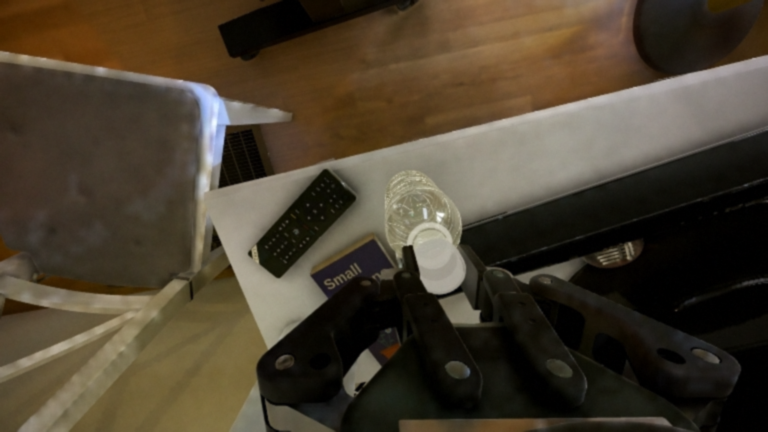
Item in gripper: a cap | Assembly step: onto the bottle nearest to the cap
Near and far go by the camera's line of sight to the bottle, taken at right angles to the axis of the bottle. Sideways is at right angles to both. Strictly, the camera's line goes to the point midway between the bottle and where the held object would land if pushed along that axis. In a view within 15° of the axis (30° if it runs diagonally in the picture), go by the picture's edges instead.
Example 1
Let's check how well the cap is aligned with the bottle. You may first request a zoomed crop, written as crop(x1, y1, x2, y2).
crop(390, 200, 490, 300)
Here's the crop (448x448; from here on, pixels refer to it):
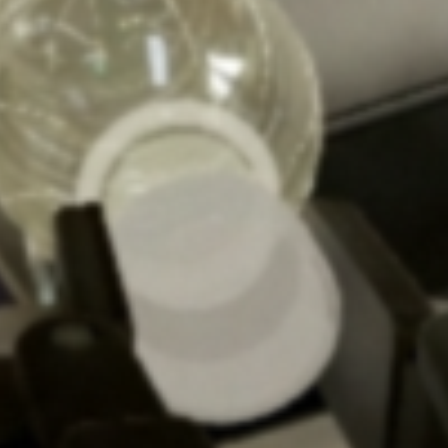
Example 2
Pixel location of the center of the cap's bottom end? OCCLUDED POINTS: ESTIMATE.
(205, 275)
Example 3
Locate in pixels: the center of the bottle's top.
(193, 236)
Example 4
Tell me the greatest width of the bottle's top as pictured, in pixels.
166 px
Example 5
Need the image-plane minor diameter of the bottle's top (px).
149 px
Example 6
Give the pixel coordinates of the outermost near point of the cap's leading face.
(167, 181)
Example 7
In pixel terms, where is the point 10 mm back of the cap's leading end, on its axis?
(220, 311)
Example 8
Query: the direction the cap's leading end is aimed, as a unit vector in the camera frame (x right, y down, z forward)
[0.00, -0.28, 0.96]
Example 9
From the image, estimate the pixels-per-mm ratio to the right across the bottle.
6.9
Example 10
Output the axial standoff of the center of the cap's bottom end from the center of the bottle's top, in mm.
16.7 mm
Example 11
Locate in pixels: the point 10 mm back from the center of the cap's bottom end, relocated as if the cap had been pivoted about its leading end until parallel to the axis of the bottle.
(219, 311)
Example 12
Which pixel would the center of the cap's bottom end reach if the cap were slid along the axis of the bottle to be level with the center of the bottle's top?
(185, 224)
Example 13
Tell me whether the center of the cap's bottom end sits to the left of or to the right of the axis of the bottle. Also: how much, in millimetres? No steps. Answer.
left, 0.4 mm
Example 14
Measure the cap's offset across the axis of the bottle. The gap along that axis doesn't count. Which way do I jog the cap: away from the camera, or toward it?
away
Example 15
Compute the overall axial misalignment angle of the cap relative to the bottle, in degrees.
0.5°
